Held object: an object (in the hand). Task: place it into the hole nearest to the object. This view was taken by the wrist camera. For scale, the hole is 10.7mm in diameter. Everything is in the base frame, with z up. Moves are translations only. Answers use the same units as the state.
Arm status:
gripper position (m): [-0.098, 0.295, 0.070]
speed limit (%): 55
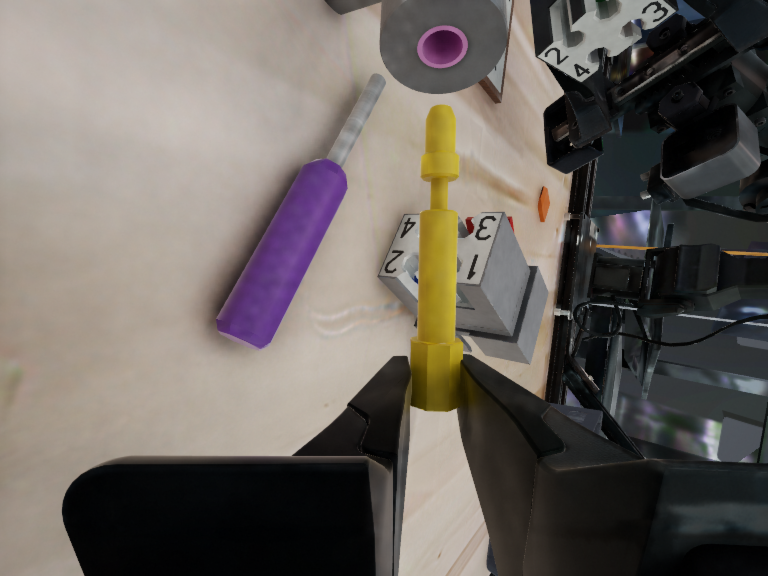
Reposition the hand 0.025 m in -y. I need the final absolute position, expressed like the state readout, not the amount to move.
[-0.098, 0.270, 0.070]
